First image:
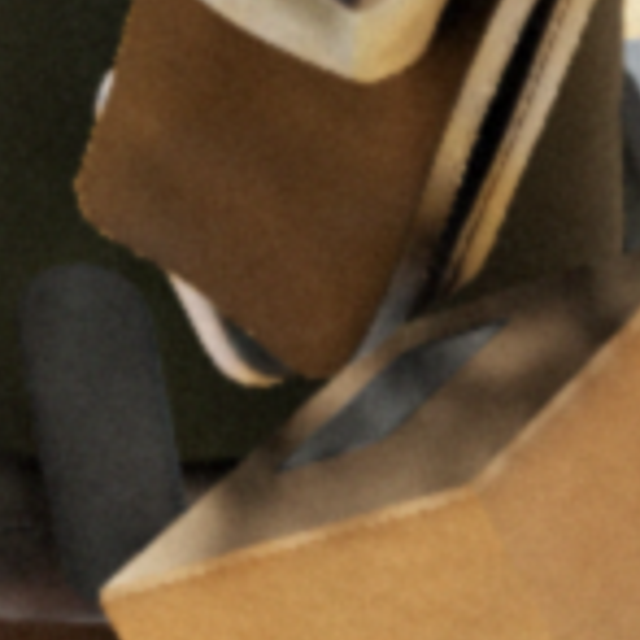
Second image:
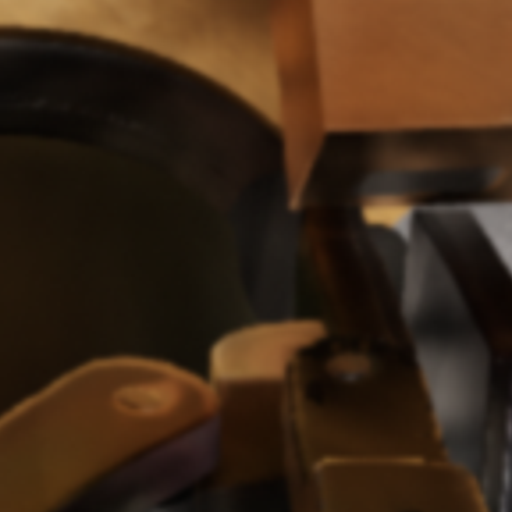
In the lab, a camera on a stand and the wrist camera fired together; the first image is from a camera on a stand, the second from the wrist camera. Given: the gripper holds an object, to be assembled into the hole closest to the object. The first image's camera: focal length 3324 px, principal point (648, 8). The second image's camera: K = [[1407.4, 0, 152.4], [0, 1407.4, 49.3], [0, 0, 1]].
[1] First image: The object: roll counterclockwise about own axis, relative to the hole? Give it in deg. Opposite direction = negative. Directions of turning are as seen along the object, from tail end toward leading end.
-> -13
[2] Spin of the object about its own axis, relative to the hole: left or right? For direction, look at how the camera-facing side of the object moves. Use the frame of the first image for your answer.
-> Left
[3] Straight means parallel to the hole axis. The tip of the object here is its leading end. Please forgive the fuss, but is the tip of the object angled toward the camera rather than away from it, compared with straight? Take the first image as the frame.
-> Yes
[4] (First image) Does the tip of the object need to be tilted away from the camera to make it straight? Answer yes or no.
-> yes
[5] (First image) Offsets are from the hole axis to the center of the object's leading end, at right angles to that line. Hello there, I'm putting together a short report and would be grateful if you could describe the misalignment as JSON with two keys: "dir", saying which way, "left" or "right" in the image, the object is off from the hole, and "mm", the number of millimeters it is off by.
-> {"dir": "left", "mm": 5}
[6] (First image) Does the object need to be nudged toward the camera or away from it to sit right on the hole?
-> Toward it
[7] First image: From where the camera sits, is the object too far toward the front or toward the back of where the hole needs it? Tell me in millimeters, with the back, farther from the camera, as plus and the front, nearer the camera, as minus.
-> +12 mm
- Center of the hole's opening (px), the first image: (394, 393)
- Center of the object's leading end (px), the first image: (296, 371)
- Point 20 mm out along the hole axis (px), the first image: (250, 122)
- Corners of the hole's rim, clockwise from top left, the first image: (278, 468), (402, 354), (505, 321), (385, 436)
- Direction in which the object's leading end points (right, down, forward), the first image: [0.43, 0.90, 0.11]
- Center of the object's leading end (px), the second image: (369, 225)
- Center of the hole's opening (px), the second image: (429, 181)
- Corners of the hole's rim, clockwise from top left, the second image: (368, 172), (506, 167), (486, 190), (355, 195)
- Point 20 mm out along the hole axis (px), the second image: (450, 352)
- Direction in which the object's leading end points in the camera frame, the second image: [0.01, -0.93, 0.37]
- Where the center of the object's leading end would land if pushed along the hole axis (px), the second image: (367, 210)
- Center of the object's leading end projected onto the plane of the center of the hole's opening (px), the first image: (309, 395)
